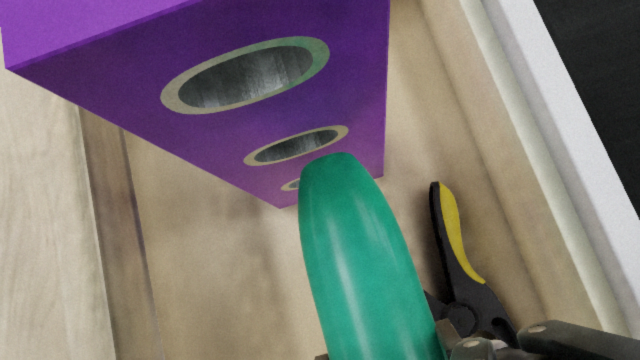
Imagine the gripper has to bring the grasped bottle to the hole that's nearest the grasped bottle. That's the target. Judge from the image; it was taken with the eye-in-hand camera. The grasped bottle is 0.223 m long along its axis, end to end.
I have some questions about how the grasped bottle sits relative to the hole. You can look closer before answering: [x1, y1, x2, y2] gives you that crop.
[200, 30, 530, 360]
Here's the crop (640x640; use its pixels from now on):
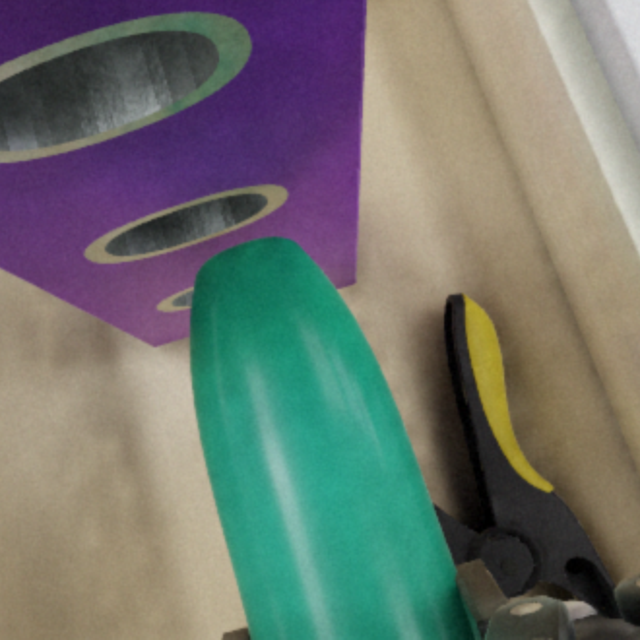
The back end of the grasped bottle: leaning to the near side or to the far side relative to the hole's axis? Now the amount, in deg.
Near side, 11 degrees
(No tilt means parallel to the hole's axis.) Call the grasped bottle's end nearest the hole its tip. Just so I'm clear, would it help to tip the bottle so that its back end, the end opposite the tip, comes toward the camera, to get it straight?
No
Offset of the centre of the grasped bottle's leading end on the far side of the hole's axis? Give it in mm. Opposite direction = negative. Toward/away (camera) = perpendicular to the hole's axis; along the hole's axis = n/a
1.5
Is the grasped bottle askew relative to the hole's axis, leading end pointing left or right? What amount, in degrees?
Right, 1 degree
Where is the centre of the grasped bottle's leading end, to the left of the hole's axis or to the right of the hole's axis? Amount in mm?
Right, 12.3 mm
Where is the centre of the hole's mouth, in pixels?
(186, 226)
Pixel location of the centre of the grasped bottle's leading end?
(243, 251)
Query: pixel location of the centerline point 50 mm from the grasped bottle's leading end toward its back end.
(299, 436)
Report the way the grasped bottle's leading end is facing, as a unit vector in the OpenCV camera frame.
[-0.25, -0.87, 0.42]
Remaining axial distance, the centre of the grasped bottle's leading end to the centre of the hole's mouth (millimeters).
10.4 mm
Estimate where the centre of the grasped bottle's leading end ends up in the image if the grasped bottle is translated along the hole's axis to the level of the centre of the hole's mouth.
(232, 214)
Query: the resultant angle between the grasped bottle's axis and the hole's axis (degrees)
11 degrees
